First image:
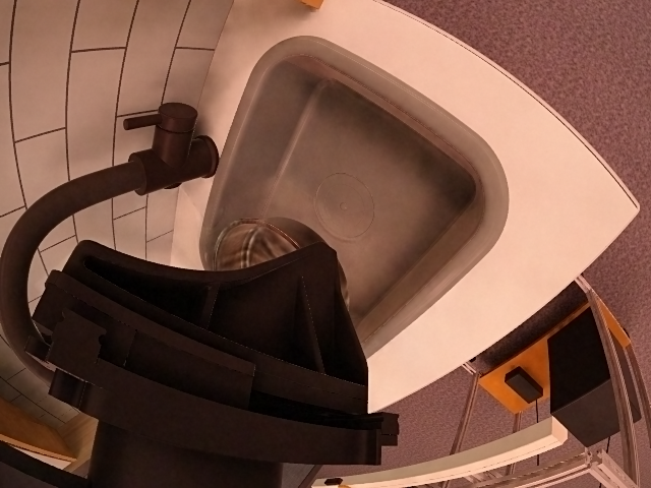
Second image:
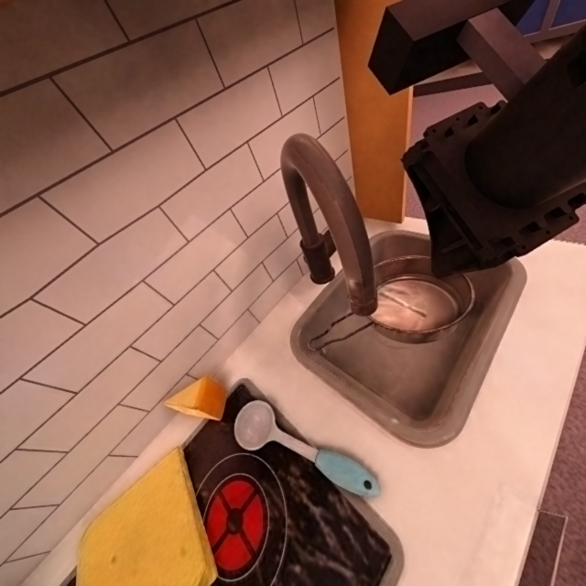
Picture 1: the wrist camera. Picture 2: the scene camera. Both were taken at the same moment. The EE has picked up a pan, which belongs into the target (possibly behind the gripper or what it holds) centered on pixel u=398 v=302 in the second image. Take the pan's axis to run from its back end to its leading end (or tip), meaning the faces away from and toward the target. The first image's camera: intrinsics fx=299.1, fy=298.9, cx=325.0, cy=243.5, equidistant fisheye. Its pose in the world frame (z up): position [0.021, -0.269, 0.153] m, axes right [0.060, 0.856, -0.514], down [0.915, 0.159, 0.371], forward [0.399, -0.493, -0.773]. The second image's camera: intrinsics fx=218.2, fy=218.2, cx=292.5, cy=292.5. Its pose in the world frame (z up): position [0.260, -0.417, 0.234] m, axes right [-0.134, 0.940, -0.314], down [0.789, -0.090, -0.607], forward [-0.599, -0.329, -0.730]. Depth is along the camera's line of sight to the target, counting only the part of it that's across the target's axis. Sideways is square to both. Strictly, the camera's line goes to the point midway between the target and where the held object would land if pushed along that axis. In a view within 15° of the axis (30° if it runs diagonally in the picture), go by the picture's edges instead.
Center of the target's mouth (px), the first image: (297,243)
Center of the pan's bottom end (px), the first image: (293,281)
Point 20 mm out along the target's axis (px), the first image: (278,255)
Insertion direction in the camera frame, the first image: [0.51, -0.37, 0.77]
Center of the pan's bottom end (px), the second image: (408,307)
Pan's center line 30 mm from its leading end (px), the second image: (408,288)
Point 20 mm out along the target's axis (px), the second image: (399,291)
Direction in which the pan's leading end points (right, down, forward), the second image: [0.34, 0.67, 0.66]
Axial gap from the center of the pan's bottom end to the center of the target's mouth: 16 mm
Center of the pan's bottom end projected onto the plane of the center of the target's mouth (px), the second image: (407,316)
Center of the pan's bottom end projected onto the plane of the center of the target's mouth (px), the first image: (307,270)
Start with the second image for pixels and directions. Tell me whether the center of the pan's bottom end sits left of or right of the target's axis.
Right
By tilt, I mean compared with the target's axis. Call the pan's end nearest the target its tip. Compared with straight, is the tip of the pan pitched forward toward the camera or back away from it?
The tip is pitched forward toward the camera.
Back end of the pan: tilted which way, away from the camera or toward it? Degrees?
Away from the camera, 4°
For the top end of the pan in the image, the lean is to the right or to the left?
left
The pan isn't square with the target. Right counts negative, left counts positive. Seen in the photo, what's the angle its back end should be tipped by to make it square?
-3°
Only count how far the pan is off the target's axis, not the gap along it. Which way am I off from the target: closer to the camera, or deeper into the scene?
Closer to the camera.
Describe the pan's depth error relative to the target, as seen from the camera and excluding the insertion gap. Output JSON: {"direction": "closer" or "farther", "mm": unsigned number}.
{"direction": "closer", "mm": 18}
